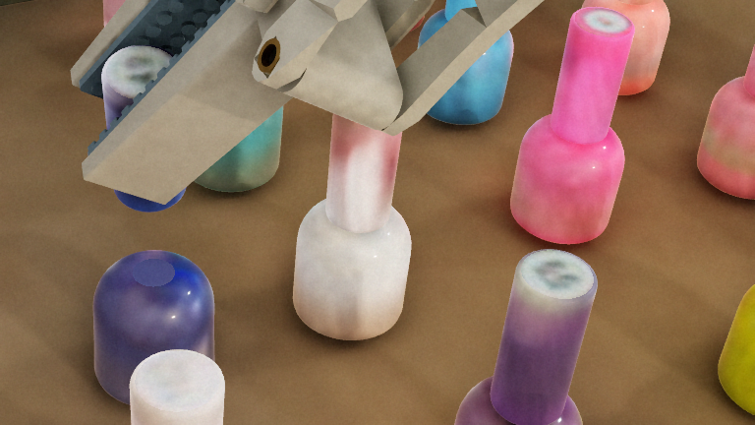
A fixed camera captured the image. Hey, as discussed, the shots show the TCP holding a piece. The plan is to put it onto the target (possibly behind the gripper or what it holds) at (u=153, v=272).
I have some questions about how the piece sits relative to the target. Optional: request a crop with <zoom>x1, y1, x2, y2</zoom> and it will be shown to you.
<zoom>0, 0, 410, 410</zoom>
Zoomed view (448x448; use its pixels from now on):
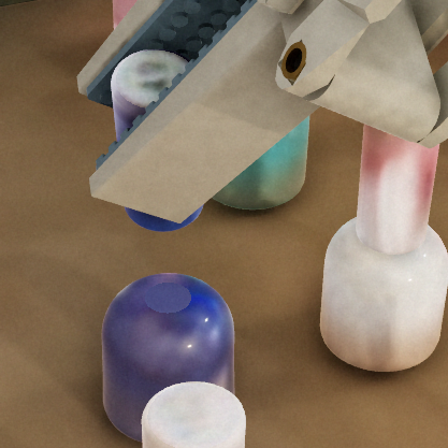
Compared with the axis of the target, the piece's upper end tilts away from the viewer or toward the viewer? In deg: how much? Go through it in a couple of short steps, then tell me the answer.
Bottom at (164,201)
30 mm back along its center line: (157,105)
If it were straight, that would be at (162,79)
The difference has a component of 22.1 px toward the viewer
At about 2.9 px/mm, that's 22.1 / 2.9 = 7.6 mm
Its upper end leans asin(7.6 / 30) = 15° that way, so its bottom points away from the viewer
Answer: 15 deg toward
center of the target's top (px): (168,297)
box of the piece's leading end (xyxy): [123, 170, 204, 233]
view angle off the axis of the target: 48 deg
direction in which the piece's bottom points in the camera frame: [-0.10, 0.59, 0.80]
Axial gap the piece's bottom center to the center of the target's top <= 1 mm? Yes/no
no
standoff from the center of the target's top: 25.2 mm
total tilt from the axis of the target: 15 deg
